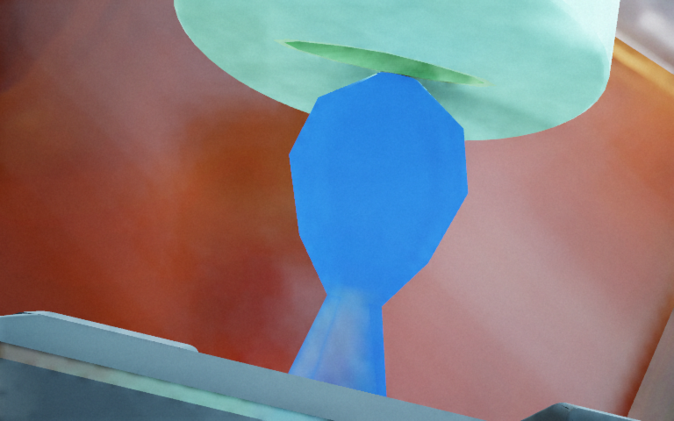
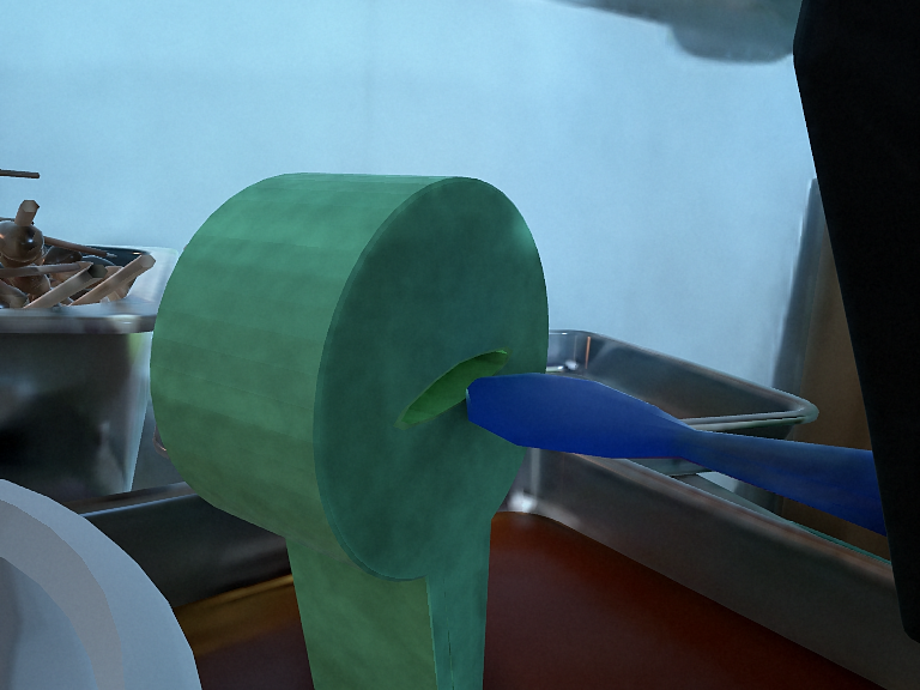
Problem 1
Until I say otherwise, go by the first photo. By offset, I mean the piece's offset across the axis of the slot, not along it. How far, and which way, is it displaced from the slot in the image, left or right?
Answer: 3 mm right

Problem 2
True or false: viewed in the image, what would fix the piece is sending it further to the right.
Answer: False

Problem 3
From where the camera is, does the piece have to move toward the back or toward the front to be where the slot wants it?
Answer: front

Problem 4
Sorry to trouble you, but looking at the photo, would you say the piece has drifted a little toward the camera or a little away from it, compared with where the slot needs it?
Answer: away

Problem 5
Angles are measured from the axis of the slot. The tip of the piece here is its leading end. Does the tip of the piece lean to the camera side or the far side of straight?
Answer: It leans to the camera side, by 2°.

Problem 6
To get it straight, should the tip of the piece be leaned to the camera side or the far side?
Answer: Lean it 2° to the far side.

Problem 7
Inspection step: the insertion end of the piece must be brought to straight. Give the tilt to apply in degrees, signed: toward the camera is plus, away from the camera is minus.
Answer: -2°
